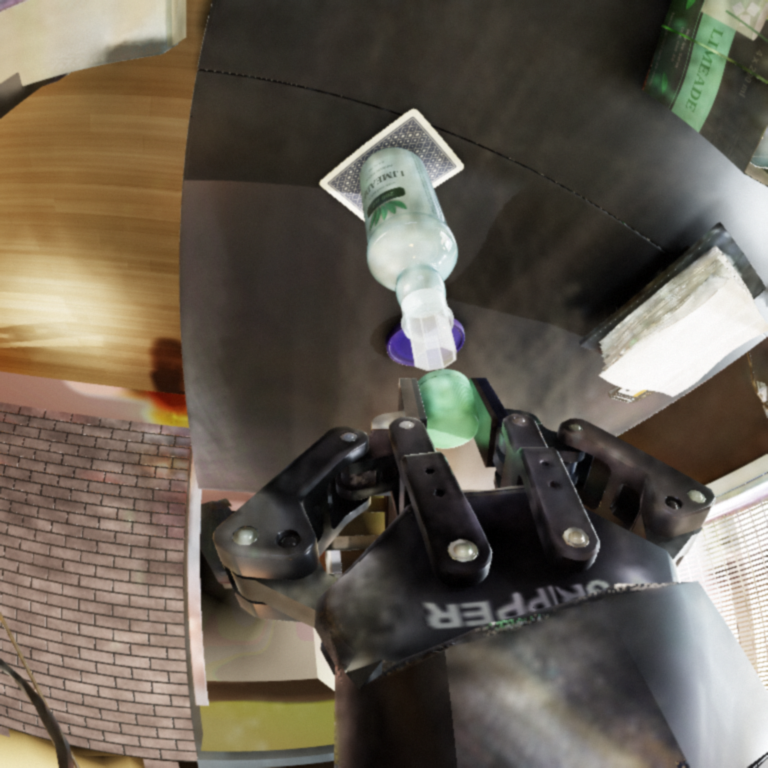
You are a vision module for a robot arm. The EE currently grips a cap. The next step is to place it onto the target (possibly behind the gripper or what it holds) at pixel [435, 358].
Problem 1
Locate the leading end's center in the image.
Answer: x=441, y=390
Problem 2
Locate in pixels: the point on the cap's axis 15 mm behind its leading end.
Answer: x=446, y=416
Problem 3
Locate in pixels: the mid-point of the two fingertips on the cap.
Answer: x=441, y=398
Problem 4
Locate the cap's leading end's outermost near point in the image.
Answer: x=437, y=369
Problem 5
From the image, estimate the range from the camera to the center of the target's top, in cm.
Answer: 17.8 cm
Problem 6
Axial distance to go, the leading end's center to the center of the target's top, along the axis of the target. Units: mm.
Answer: 15.4 mm
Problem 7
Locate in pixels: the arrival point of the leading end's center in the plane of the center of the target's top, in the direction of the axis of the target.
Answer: x=435, y=360
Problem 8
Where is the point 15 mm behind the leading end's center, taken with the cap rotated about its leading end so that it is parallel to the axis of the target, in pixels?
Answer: x=448, y=422
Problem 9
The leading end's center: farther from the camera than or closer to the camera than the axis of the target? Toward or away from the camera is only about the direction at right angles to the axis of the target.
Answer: Farther
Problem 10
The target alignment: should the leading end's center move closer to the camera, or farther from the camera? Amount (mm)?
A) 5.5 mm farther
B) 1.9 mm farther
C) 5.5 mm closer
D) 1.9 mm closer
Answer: D
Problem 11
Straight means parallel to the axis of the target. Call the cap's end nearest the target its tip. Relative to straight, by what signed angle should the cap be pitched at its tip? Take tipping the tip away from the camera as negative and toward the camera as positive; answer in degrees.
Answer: +18°
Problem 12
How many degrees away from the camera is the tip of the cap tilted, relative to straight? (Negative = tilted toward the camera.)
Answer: 18°
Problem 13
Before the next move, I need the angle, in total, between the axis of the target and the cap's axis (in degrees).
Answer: 18
